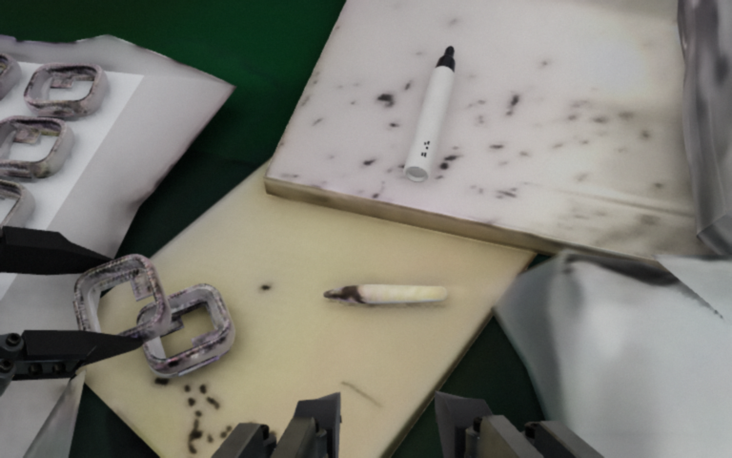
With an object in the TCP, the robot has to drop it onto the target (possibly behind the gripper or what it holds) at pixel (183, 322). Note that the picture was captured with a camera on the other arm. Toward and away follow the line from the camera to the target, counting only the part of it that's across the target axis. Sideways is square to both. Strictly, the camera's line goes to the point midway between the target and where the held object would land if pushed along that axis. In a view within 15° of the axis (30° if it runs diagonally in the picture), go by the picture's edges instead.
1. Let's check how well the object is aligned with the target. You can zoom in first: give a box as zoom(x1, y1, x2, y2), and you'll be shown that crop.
zoom(10, 158, 310, 458)
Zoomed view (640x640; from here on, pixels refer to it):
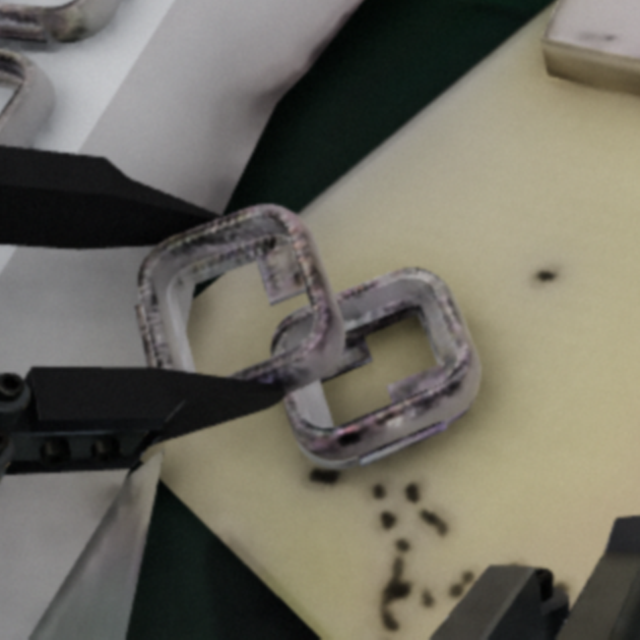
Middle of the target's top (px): (369, 349)
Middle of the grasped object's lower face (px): (248, 318)
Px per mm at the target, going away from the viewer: 3.3
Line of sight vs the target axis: 31°
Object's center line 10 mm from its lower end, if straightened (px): (234, 298)
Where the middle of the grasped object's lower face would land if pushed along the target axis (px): (268, 347)
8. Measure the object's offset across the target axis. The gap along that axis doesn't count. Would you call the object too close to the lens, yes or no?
No
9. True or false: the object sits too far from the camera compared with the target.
True
